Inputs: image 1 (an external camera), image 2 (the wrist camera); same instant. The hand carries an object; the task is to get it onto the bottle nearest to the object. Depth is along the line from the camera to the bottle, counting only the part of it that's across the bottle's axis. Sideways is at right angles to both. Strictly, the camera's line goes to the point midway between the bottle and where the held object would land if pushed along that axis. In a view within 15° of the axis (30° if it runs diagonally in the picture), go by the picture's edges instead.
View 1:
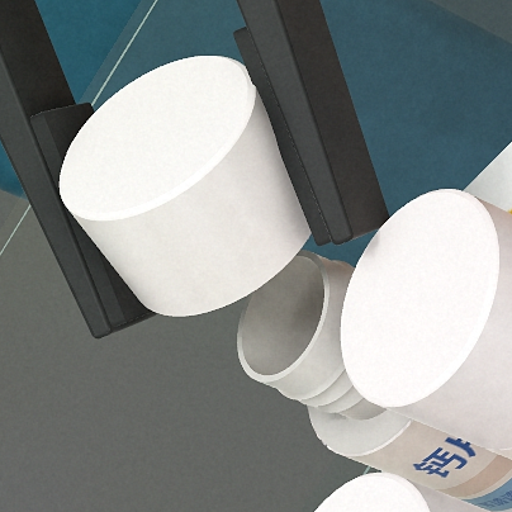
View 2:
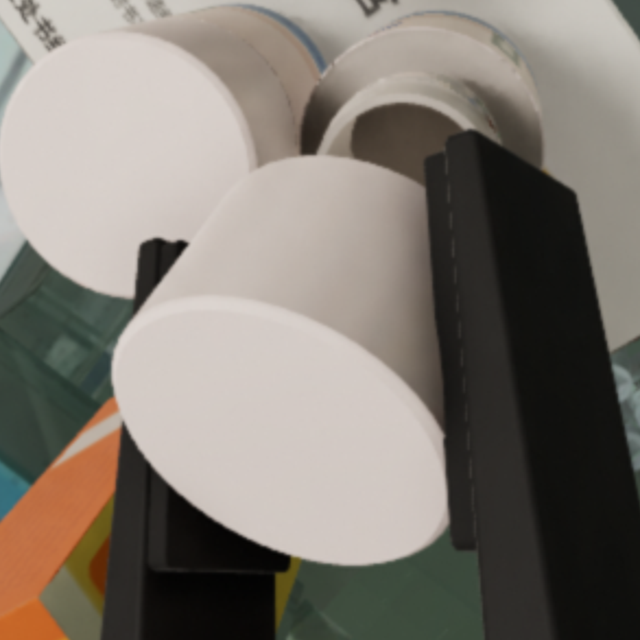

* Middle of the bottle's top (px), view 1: (282, 315)
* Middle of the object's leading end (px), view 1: (228, 233)
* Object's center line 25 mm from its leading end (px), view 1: (158, 139)
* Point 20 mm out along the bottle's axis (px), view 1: (199, 280)
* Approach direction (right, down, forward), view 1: [0.73, 0.33, 0.59]
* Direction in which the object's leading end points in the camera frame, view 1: [0.47, 0.67, 0.58]
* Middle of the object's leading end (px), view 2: (355, 287)
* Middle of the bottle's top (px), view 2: (403, 184)
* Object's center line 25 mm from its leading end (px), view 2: (278, 435)
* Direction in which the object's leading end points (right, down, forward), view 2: [0.37, -0.55, 0.75]
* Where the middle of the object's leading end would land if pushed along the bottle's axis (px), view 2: (375, 244)
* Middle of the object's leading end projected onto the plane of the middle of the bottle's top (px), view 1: (304, 267)
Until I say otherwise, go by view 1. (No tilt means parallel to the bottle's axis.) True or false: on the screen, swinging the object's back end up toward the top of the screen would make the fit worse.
True
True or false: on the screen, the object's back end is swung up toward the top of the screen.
True
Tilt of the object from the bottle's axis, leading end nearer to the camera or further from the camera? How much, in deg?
Further, 4 degrees
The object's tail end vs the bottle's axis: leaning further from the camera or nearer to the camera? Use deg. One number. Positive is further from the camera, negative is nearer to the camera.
-4
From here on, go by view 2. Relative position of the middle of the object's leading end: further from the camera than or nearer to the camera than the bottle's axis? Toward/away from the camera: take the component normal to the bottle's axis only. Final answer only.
Further
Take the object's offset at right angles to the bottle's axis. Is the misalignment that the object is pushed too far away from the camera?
Yes
